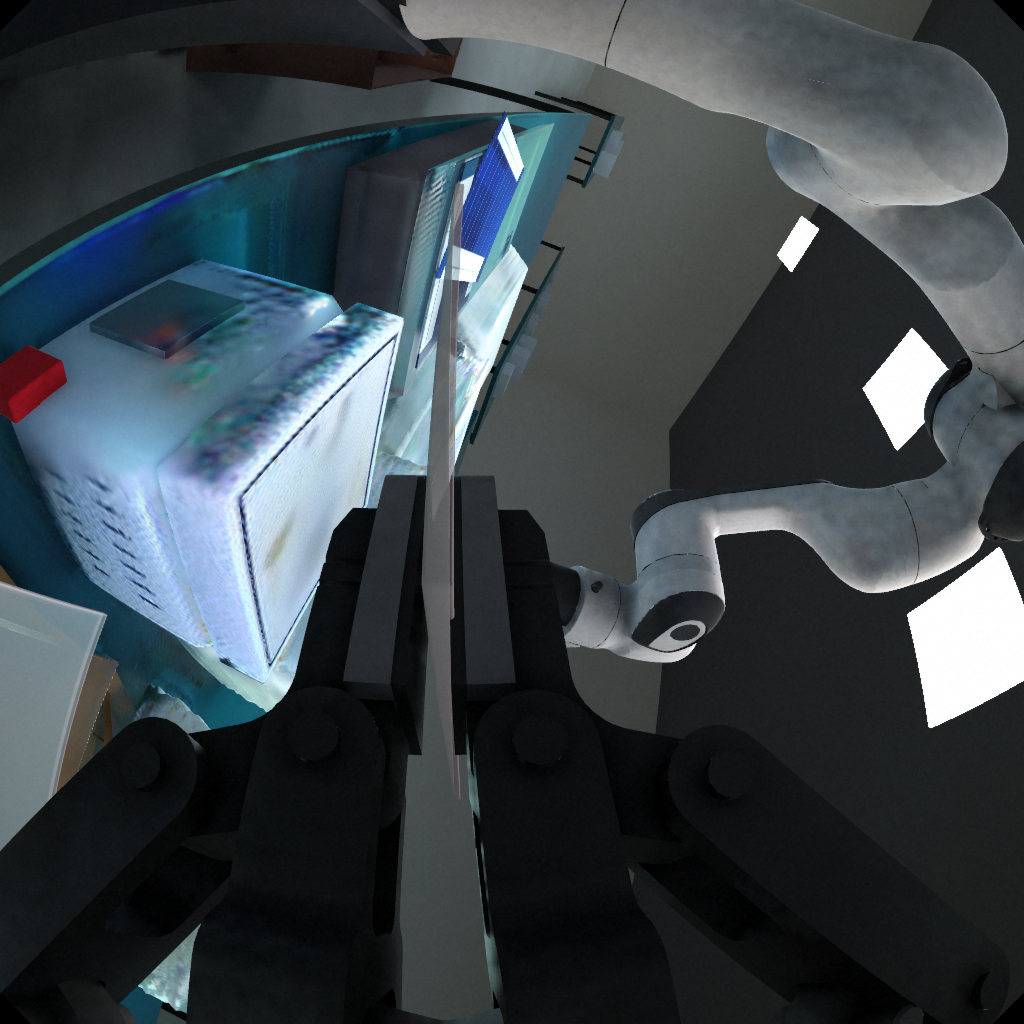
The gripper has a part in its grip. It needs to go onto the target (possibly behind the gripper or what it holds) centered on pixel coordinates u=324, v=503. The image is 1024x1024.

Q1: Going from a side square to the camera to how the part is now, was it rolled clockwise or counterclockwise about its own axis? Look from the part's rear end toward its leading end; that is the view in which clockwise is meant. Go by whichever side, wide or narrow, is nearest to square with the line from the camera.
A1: clockwise
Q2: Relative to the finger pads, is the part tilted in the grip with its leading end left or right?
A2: left
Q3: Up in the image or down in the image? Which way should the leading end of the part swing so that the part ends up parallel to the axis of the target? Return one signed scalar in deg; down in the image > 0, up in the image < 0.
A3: -22
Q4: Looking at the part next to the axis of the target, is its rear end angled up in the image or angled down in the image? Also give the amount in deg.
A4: 22° up
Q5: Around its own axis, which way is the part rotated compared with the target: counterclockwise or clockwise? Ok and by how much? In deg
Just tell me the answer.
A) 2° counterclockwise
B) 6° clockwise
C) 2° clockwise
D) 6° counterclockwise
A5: D
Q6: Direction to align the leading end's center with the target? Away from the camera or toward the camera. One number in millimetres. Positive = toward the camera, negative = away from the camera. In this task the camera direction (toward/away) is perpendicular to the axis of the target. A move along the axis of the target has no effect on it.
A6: -17.3
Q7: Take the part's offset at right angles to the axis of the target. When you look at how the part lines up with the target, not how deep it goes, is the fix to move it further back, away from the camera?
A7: Yes
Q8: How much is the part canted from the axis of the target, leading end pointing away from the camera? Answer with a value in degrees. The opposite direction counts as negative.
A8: 0
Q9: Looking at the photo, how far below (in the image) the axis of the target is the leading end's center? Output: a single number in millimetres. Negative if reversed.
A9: -2.7
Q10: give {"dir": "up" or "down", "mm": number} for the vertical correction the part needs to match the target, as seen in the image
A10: {"dir": "down", "mm": 2.7}
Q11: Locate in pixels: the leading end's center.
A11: (445, 546)
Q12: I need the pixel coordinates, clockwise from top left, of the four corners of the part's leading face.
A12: (455, 183), (449, 540), (454, 799), (421, 585)
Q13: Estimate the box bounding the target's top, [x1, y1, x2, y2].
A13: [223, 318, 405, 684]
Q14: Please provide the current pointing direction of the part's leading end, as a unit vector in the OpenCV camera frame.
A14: [-0.99, 0.00, -0.12]
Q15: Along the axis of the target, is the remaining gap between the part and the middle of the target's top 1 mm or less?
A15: no
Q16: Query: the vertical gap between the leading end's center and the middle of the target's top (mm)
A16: 56.6
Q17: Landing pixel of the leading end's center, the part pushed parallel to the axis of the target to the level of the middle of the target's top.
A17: (315, 492)
